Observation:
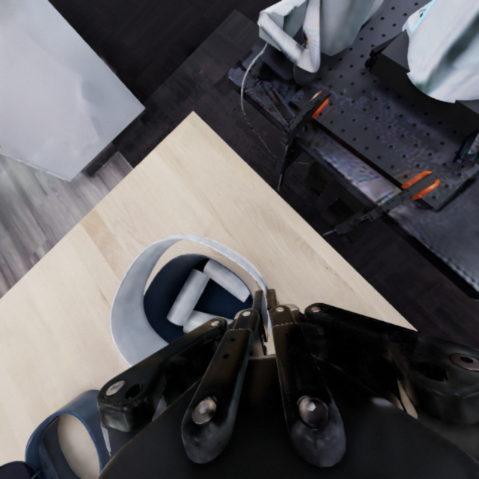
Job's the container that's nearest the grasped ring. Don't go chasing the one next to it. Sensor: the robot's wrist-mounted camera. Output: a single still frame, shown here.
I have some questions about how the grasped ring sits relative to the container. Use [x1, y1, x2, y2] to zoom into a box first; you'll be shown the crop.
[80, 189, 370, 479]
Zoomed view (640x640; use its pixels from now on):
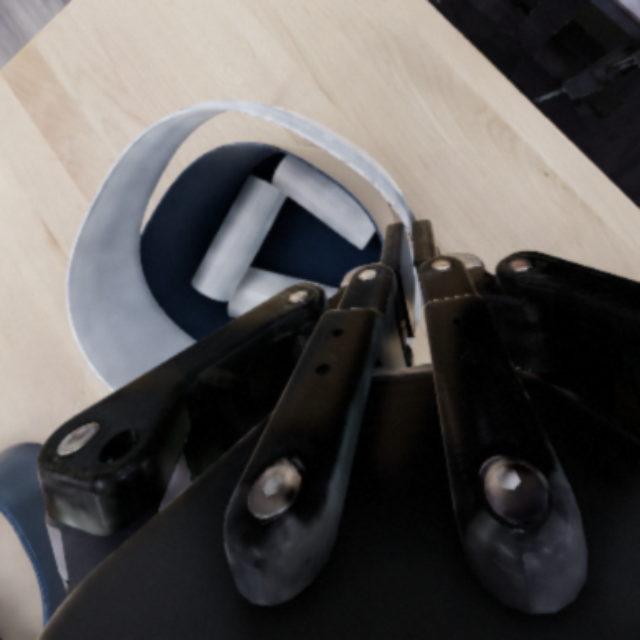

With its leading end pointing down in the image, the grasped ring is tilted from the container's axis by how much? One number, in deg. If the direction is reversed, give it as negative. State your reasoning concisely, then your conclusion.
Leading end at (270, 246)
30 mm back along its center line: (245, 277)
If it were straight, that would be at (241, 264)
The difference has a component of 13.5 px down in the image
At about 2.62 px/mm, that's 13.5 / 2.62 = 5.2 mm
Its tail end leans asin(5.2 / 30) = 10° that way, so its leading end points up in the image
Answer: -10

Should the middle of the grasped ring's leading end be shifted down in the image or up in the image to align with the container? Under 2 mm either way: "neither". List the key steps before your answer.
Leading end at (270, 246), container at (252, 279)
Gap along the axis ≈ 14.9 mm
Pushed straight in, it lands at (280, 239)
Its miss has a component of 42.2 px up in the image
Scale that way ≈ 2.02 px/mm
Offset = 42.2 / 2.02 = 20.9 mm
Answer: down

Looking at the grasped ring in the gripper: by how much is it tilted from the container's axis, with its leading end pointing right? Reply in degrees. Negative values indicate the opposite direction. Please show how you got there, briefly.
Leading end at (270, 246)
30 mm back along its center line: (245, 277)
If it were straight, that would be at (241, 264)
The difference has a component of 3.6 px right
At about 2.37 px/mm, that's 3.6 / 2.37 = 1.5 mm
Its tail end leans asin(1.5 / 30) = 3° that way, so its leading end points left
Answer: -3
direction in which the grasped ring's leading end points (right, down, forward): [0.11, -0.06, 0.99]
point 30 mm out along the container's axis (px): (223, 302)
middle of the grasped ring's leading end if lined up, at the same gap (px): (239, 290)
